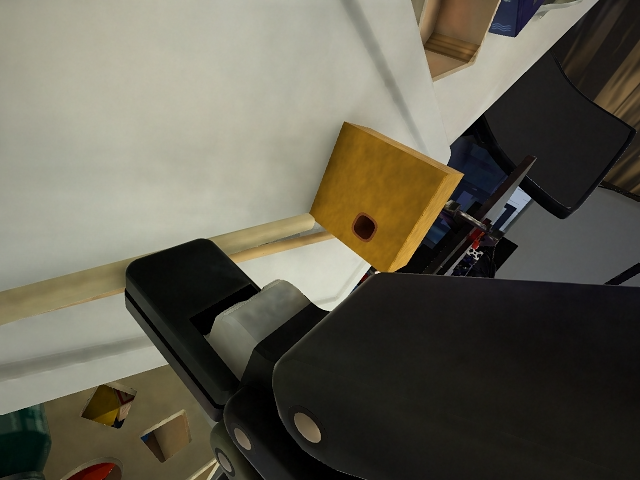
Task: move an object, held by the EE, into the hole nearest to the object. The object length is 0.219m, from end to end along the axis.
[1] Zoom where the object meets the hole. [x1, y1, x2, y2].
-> [260, 130, 400, 270]
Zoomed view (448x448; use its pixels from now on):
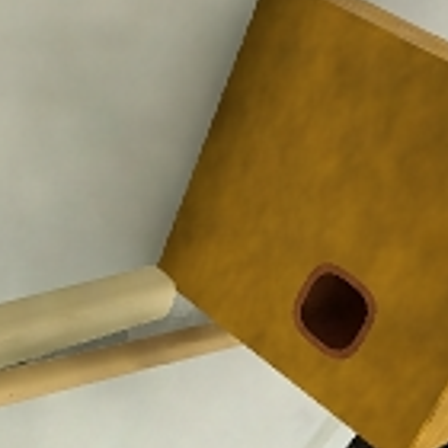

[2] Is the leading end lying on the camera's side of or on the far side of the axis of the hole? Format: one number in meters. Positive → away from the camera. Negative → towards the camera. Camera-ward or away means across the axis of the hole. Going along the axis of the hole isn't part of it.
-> 0.0071

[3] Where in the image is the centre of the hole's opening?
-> (333, 311)

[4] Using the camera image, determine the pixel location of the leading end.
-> (157, 291)

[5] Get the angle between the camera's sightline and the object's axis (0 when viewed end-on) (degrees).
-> 44°

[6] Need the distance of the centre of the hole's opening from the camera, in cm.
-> 13.4 cm

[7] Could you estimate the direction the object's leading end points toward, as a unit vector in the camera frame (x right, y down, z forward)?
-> [0.64, -0.24, 0.73]

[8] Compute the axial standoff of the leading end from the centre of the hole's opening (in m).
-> 0.0291 m

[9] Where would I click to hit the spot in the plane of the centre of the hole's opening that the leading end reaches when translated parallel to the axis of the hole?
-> (285, 269)

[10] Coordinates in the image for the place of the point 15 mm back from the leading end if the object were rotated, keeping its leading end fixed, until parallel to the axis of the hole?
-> (71, 305)

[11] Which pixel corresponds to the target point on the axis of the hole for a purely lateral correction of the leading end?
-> (210, 342)
